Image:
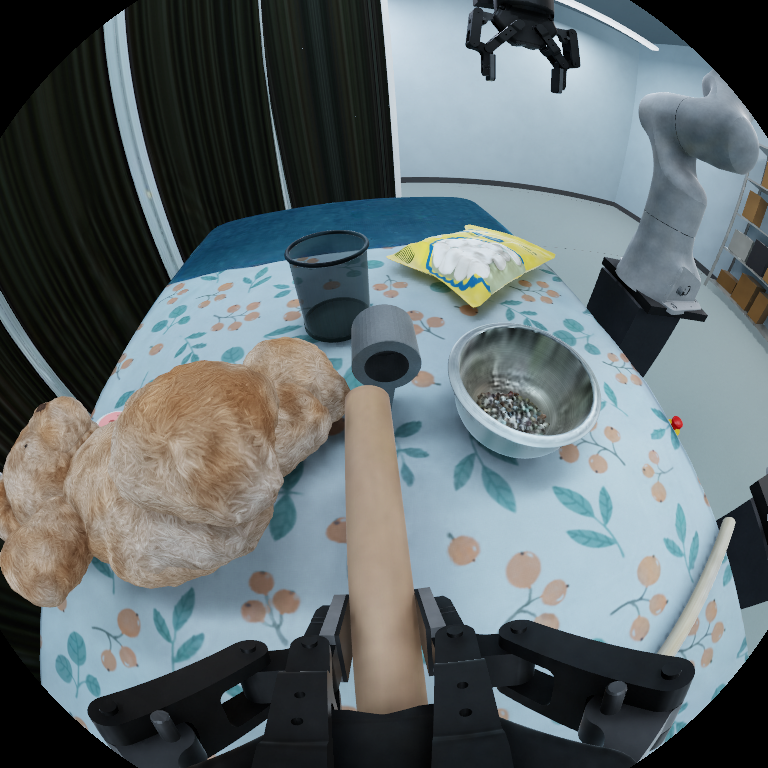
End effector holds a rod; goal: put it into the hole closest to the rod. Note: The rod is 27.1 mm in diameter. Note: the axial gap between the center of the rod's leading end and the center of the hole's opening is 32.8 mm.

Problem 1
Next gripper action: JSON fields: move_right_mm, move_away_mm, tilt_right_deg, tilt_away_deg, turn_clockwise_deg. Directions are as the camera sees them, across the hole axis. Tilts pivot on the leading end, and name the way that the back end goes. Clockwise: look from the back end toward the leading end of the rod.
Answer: {"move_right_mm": 14.4, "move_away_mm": 6.8, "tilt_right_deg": -1, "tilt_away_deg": 5, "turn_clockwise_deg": 0}

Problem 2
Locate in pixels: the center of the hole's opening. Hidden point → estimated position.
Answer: (386, 367)

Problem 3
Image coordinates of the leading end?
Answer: (367, 400)

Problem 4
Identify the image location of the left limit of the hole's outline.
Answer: (364, 369)

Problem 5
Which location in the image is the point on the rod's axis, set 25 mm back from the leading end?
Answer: (369, 432)

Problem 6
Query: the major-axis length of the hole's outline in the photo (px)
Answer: 45

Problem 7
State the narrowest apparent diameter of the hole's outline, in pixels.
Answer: 31

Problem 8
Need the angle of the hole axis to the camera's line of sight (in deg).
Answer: 46

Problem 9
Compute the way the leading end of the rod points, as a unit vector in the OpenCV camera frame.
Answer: [-0.08, -0.69, 0.72]

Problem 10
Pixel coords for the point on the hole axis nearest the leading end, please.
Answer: (390, 404)

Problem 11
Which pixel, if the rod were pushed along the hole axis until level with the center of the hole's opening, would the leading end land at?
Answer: (365, 362)

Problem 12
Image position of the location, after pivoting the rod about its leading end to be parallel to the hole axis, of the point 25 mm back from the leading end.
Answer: (369, 435)

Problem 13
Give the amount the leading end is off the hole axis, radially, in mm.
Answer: 15.9
